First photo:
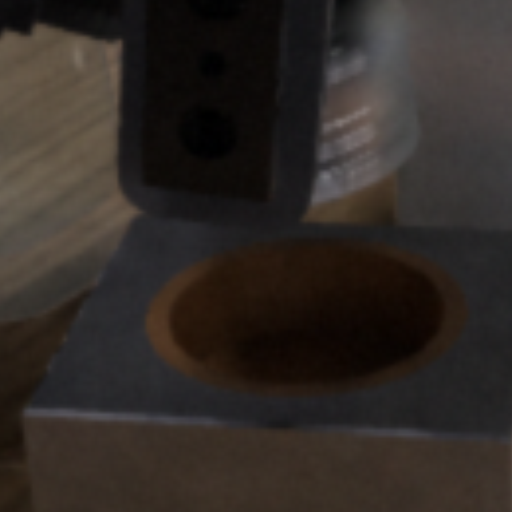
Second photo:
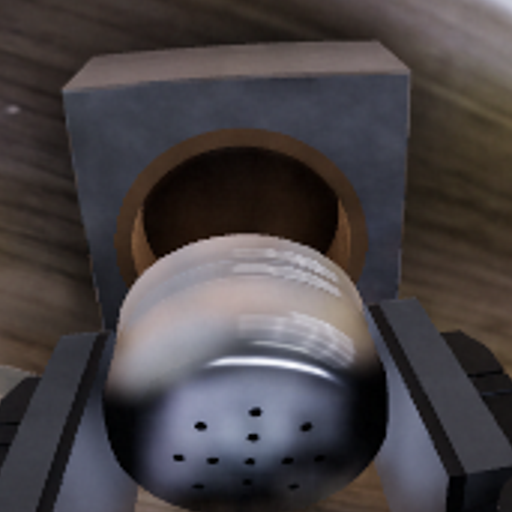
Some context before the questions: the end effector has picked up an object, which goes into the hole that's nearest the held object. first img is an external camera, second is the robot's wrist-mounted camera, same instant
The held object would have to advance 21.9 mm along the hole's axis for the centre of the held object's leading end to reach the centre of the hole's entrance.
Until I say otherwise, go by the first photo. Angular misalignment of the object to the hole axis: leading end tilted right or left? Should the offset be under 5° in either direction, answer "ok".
Right

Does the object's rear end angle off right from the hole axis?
No
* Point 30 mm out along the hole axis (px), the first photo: [295, 92]
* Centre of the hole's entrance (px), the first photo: [306, 311]
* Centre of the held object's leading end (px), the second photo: [242, 337]
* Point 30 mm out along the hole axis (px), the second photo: [244, 364]
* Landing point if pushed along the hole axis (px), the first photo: [294, 309]
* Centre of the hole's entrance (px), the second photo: [241, 249]

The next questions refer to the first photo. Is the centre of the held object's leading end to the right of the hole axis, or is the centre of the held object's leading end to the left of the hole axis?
Left

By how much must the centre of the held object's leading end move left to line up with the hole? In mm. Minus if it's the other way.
-1.6
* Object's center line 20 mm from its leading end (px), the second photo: [250, 456]
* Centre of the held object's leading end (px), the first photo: [285, 152]
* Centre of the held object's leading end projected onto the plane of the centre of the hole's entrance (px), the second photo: [240, 258]
